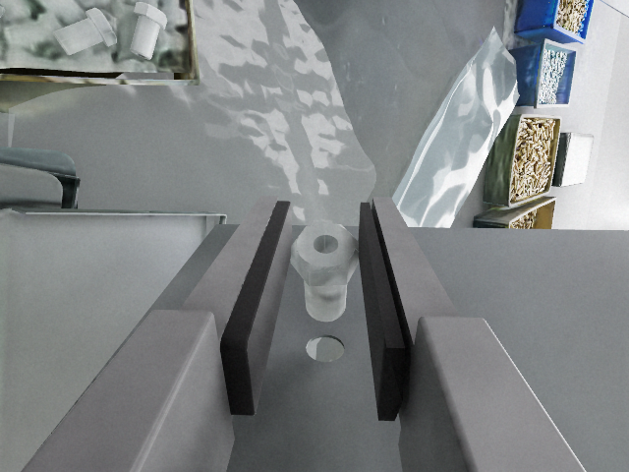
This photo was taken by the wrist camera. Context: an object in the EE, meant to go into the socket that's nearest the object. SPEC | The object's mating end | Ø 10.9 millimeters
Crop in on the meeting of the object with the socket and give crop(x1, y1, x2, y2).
crop(220, 190, 430, 400)
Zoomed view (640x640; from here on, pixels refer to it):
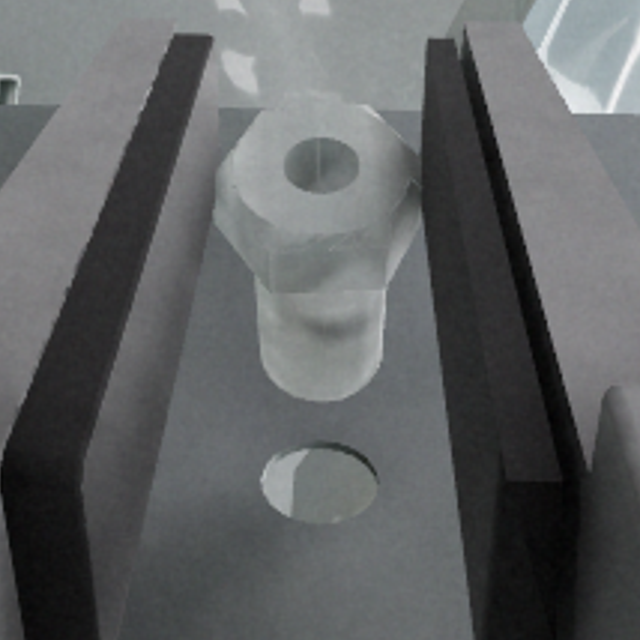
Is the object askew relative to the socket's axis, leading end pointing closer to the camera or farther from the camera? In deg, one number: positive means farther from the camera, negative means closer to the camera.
21
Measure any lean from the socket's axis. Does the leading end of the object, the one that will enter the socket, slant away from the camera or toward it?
away
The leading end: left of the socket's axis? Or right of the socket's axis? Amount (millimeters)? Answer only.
0.0 mm
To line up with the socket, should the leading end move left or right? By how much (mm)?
0.0 mm
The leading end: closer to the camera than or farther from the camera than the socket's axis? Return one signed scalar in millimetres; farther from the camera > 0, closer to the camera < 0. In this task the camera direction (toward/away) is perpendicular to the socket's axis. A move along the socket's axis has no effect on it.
-0.2
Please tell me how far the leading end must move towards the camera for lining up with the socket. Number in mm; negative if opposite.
-0.2
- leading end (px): (320, 352)
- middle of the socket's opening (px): (319, 481)
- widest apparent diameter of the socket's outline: 117 px
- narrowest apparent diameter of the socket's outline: 83 px
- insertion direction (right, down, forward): [0.01, 0.91, 0.42]
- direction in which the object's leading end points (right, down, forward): [0.02, 0.70, 0.71]
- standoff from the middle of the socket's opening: 15.3 mm
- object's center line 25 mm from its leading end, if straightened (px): (322, 99)
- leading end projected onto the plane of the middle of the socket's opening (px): (320, 482)
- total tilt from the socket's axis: 21 degrees
